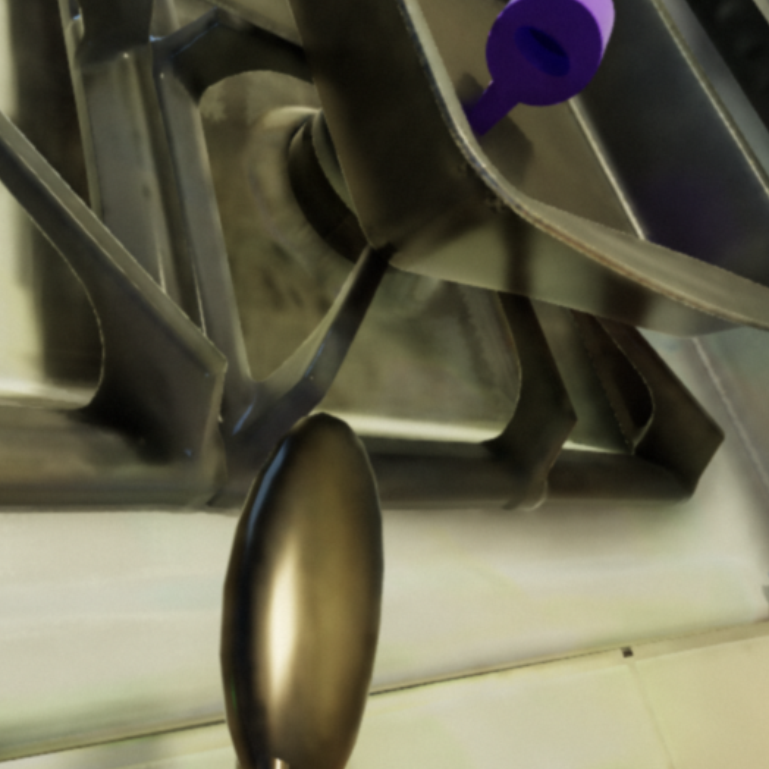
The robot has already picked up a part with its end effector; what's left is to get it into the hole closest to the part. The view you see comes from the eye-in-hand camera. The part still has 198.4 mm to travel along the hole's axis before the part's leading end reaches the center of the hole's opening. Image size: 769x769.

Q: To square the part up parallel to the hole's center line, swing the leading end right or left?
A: Right
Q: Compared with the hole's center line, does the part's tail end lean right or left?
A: Right
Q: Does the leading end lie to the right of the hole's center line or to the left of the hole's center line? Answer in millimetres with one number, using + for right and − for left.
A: -0.4
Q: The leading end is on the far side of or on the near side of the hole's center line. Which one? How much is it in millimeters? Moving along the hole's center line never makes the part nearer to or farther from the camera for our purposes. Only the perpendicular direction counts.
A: 0.1 mm to the near side
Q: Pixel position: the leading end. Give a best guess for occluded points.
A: (336, 418)
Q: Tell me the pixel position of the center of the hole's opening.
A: (542, 51)
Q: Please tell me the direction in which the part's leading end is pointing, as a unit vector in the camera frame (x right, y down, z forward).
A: [0.19, -0.63, 0.76]
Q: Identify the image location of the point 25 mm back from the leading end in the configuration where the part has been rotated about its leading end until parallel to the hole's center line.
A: (273, 532)
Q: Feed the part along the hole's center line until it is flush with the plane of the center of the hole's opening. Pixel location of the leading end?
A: (541, 50)
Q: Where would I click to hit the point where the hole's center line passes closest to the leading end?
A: (338, 419)
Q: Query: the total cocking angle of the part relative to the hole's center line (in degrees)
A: 13
